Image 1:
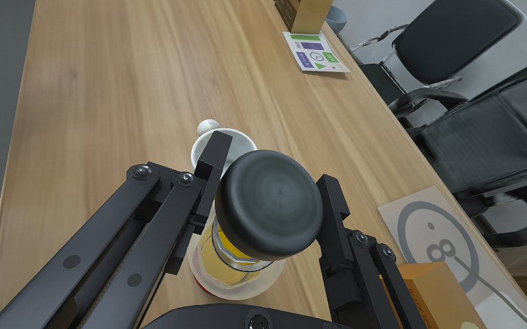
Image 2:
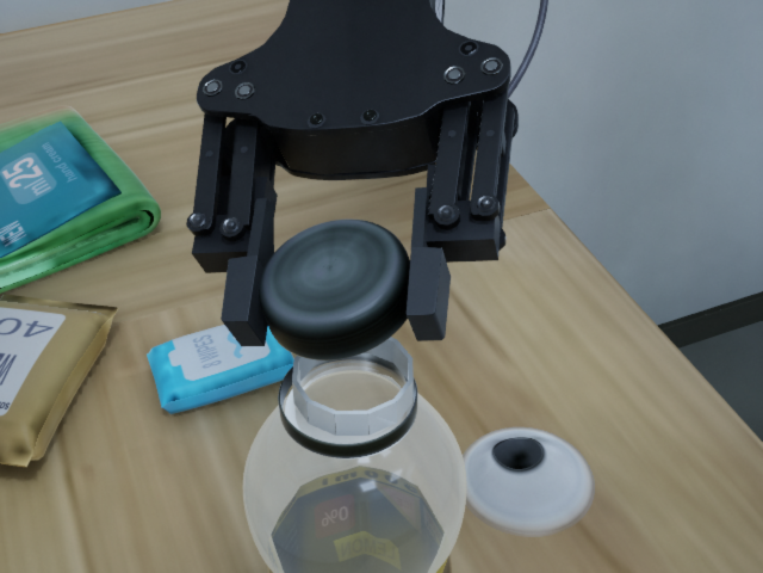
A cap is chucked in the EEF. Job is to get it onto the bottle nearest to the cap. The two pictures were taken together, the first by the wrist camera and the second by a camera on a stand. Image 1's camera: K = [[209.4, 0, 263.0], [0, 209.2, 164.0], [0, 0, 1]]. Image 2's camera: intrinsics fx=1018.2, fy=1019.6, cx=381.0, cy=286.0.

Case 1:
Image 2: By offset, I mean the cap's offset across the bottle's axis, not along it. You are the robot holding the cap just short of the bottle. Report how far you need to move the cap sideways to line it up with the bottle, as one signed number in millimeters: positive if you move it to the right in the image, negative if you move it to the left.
+2.0 mm
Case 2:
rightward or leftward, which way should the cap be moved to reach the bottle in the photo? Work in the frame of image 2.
rightward
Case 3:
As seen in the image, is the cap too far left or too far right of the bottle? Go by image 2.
Too far left
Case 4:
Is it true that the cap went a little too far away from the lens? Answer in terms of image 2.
No
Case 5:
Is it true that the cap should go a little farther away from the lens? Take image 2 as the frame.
Yes
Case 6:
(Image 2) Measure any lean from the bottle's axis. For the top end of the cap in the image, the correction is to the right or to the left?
right
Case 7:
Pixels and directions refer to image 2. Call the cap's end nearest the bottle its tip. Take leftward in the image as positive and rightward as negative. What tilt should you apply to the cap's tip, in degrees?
13°
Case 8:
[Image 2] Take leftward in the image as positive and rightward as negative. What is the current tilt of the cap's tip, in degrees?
-13°
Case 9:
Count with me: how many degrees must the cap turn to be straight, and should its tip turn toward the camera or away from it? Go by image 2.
5 degrees, toward the camera.
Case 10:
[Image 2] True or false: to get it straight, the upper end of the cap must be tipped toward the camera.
False
